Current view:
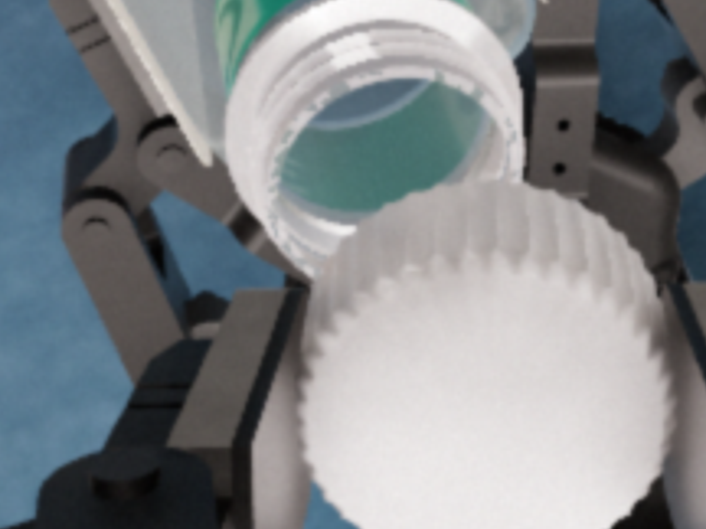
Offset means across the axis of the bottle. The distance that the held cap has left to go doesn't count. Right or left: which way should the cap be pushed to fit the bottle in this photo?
It should be pushed to the left.
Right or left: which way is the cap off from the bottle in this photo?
It's off to the right.
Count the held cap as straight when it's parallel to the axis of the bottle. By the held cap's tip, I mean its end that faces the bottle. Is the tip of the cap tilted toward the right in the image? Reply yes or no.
yes
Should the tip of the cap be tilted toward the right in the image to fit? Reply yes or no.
no
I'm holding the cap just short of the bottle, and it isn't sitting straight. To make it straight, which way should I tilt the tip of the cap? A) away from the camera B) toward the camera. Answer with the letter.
B
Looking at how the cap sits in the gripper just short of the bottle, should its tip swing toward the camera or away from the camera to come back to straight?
Its tip should swing 4° toward the camera.
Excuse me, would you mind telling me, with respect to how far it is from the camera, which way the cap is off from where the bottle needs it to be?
Too far from the camera
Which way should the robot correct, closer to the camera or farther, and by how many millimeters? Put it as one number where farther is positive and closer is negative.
-4.6 mm
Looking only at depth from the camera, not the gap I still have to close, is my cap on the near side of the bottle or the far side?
It's on the far side.
